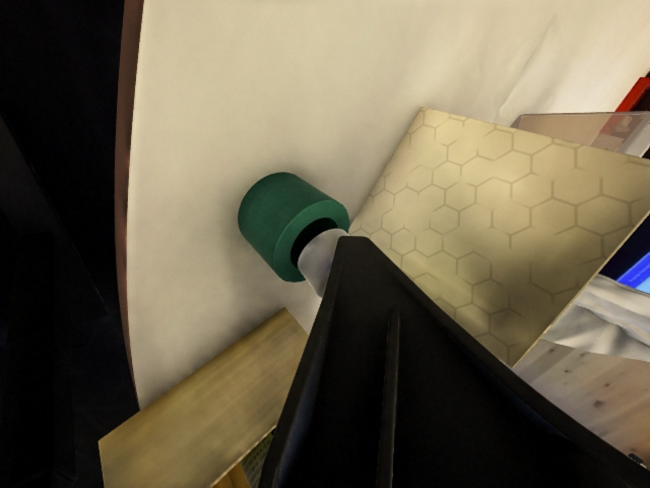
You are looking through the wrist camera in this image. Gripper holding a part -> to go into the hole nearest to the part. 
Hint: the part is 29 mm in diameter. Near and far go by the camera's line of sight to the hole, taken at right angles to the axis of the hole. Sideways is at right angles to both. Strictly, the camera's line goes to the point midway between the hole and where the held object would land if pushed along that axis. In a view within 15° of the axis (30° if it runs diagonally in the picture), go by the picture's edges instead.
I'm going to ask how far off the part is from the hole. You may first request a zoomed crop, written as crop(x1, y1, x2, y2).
crop(260, 180, 380, 300)
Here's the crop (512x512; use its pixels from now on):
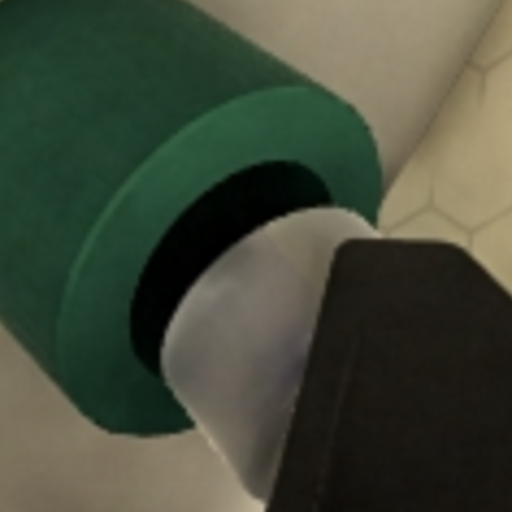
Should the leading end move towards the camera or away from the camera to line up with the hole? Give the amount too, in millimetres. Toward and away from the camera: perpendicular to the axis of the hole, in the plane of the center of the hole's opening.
towards, 2.0 mm
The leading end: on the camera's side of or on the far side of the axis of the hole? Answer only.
far side
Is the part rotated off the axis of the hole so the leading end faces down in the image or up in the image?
up
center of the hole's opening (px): (237, 276)
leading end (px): (270, 306)
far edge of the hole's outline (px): (290, 320)
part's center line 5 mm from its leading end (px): (295, 335)
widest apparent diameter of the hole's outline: 260 px
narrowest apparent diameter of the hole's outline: 151 px
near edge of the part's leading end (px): (212, 258)
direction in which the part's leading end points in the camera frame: [-0.56, -0.63, 0.54]
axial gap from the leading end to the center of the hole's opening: 4.9 mm
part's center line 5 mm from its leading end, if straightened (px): (299, 331)
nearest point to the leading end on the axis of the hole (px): (264, 298)
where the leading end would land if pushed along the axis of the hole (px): (244, 284)
